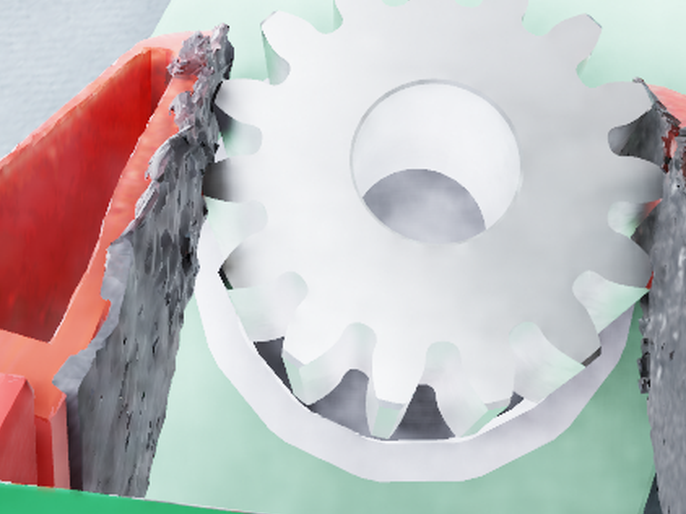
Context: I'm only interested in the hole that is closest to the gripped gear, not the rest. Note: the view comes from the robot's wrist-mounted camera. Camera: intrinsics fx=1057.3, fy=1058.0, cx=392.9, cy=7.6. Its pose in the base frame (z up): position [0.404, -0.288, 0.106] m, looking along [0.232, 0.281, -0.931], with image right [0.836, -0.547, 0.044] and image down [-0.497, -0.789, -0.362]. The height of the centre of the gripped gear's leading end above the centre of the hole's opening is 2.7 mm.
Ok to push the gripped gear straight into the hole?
No. Swing the gripped gear's tail end 6° down in the image, pivoting on its leading end. Then guide it straight in.
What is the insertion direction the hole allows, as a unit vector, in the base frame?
[0.00, 0.00, -1.00]
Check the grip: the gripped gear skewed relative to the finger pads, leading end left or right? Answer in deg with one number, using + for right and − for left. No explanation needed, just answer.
-1
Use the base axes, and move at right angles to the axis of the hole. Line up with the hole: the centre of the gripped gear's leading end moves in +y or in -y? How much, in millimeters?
0.2 mm +y
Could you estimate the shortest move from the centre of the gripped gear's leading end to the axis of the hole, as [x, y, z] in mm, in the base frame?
[0.2, 0.2, 0.0]
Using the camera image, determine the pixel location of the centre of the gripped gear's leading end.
(418, 234)
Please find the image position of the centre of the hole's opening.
(417, 236)
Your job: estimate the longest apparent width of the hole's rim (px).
393
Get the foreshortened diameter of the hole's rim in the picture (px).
382
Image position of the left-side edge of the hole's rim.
(222, 234)
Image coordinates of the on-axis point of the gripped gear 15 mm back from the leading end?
(428, 194)
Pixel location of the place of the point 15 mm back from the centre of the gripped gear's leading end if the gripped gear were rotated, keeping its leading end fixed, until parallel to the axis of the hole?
(428, 209)
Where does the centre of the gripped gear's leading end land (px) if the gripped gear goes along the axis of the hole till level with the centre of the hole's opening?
(417, 238)
